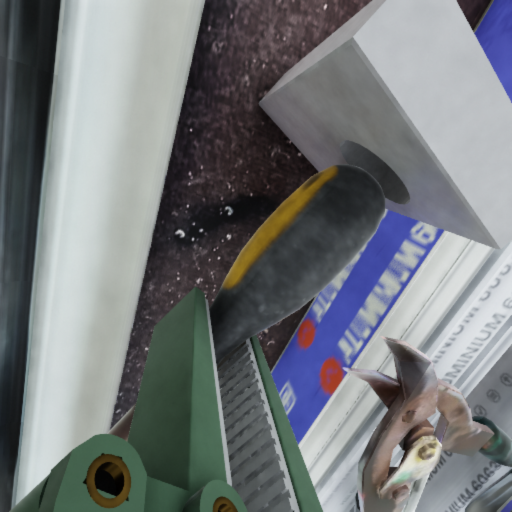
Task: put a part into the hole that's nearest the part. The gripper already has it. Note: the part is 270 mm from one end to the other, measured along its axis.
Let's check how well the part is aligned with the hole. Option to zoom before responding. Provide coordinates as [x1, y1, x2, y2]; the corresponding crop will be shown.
[210, 50, 500, 340]
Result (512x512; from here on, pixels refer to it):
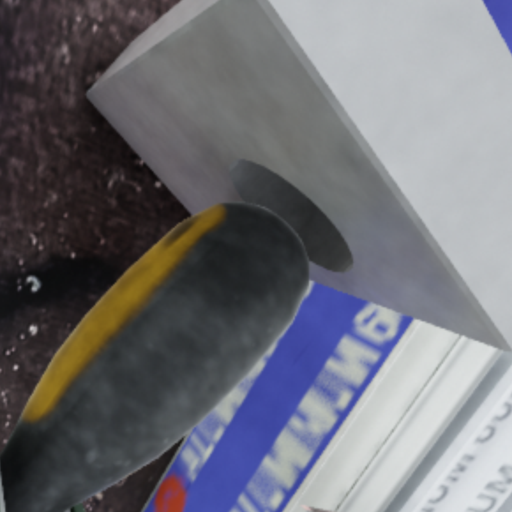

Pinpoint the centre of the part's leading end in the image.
[279, 226]

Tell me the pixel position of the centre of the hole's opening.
[287, 217]

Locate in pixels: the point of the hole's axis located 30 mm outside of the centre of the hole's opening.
[176, 329]

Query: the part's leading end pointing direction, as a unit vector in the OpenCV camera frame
[0.69, -0.72, -0.05]

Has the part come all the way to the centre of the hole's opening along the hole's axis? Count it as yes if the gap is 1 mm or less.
Yes

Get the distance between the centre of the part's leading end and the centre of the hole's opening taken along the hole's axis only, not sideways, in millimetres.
0.7

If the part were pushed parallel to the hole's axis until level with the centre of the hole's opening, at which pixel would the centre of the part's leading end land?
[281, 223]

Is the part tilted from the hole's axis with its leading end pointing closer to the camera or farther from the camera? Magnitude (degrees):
5° farther

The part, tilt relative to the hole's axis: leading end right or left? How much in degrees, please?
1° left

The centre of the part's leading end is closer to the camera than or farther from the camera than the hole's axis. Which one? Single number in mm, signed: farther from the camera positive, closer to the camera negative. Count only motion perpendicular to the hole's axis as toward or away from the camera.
5.4

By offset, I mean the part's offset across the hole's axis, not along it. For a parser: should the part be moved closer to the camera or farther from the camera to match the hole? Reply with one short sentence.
It should be moved closer to the camera.
